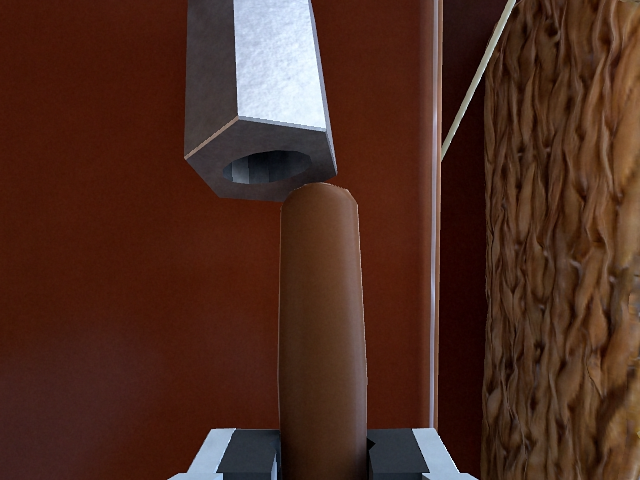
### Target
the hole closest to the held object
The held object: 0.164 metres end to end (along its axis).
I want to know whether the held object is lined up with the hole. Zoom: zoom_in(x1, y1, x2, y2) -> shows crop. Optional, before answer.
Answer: zoom_in(150, 100, 530, 480)
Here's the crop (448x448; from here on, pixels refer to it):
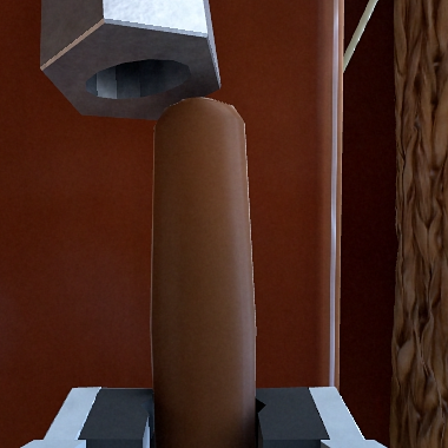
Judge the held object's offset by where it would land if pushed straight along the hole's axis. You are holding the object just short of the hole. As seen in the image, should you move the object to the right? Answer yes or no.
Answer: No
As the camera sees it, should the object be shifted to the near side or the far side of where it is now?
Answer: the near side
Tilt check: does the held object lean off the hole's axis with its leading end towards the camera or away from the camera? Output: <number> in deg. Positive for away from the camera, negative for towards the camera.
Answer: -16
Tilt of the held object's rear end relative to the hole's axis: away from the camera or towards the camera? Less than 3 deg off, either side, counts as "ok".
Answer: Away
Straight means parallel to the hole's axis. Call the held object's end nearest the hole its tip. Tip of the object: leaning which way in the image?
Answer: Right
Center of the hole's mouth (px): (137, 80)
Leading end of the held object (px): (198, 104)
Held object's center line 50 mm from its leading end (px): (202, 391)
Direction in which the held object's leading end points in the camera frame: [-0.02, -0.99, 0.12]
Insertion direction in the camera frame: [-0.11, -0.92, 0.38]
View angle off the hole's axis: 57 deg
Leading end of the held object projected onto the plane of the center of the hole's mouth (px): (196, 88)
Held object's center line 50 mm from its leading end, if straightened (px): (236, 410)
